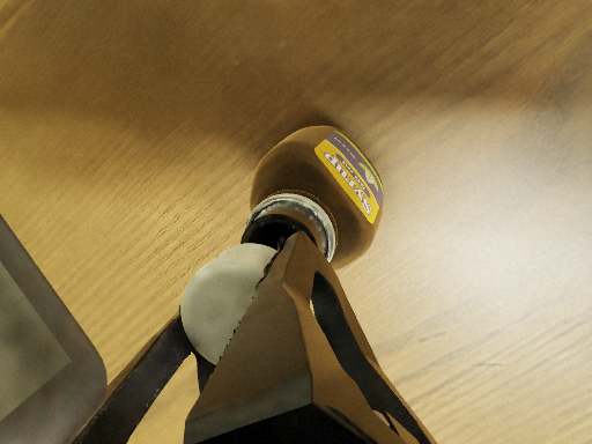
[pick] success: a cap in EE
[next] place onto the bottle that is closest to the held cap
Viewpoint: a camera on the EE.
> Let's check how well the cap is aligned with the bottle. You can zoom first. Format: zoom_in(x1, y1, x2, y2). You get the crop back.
zoom_in(190, 190, 420, 420)
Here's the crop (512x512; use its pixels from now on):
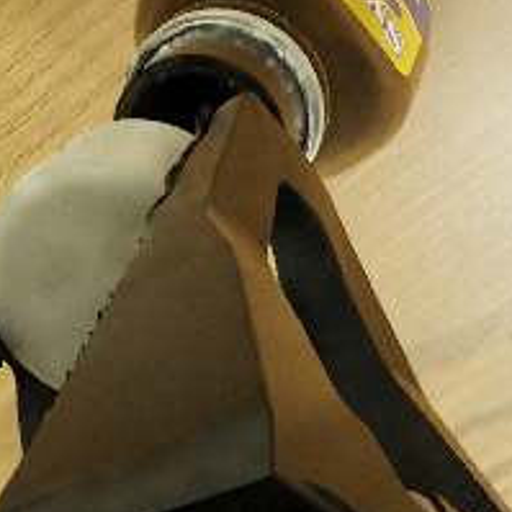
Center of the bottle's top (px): x=197, y=142
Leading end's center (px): x=146, y=238
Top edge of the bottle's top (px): x=196, y=54
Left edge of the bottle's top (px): x=110, y=134
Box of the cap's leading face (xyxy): [33, 118, 264, 352]
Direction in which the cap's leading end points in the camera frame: [0.29, -0.23, 0.93]
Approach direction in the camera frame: [0.23, -0.30, 0.92]
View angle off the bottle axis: 26 deg
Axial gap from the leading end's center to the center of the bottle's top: 20 mm
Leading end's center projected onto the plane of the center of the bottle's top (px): x=190, y=175
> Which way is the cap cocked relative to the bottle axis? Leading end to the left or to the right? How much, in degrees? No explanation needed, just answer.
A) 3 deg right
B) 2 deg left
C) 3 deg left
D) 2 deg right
A
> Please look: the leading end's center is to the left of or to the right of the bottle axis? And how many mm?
Left, 1 mm
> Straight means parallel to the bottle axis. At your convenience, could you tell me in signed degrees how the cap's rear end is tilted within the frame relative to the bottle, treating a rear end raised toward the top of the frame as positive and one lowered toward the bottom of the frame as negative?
+4°
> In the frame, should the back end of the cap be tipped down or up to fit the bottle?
down
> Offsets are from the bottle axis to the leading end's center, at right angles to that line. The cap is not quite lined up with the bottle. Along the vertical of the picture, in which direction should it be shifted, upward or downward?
Upward
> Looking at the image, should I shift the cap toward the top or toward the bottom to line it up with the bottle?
Shift it toward the top of the image.
